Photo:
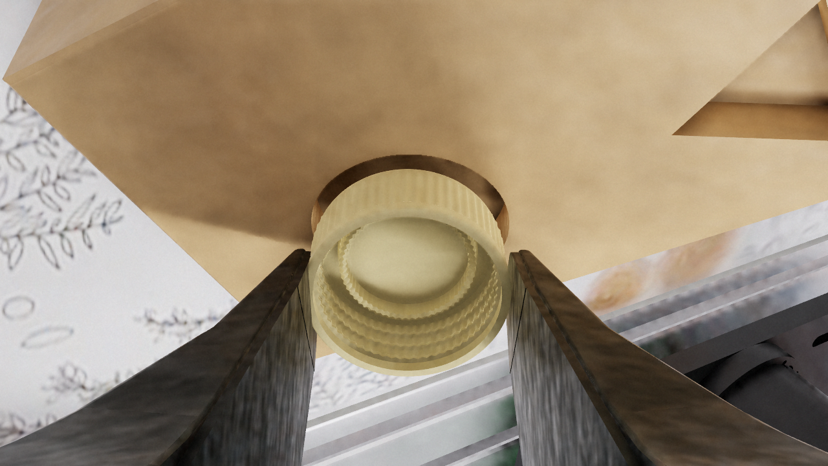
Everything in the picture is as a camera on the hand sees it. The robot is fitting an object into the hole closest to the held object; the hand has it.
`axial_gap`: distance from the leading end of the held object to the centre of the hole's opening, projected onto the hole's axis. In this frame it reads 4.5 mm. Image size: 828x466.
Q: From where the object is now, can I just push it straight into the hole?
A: Not yet. Swing the object's tail end 15° away from the camera, pivoting on its leading end. Then slide it straight in.
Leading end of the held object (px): (407, 247)
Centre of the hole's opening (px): (410, 227)
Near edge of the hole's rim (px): (412, 154)
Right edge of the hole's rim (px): (509, 229)
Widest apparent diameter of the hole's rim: 198 px
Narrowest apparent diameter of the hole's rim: 135 px
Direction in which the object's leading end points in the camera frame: [0.00, -0.53, 0.85]
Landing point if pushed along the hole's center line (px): (408, 226)
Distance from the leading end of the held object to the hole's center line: 0.4 mm
